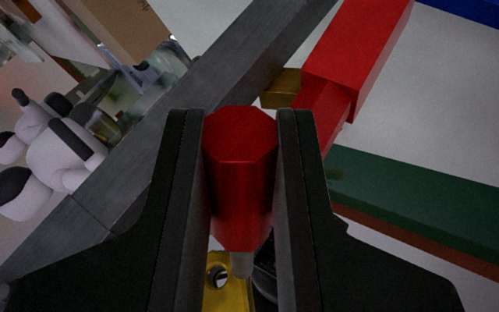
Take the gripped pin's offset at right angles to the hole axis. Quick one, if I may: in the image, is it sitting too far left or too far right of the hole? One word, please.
right

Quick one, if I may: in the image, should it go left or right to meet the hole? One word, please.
left

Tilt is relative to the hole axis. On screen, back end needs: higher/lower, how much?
Lower, 12°

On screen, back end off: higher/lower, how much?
Higher, 12°

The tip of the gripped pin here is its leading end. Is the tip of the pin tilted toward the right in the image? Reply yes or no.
no

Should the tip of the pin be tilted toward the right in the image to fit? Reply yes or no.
yes
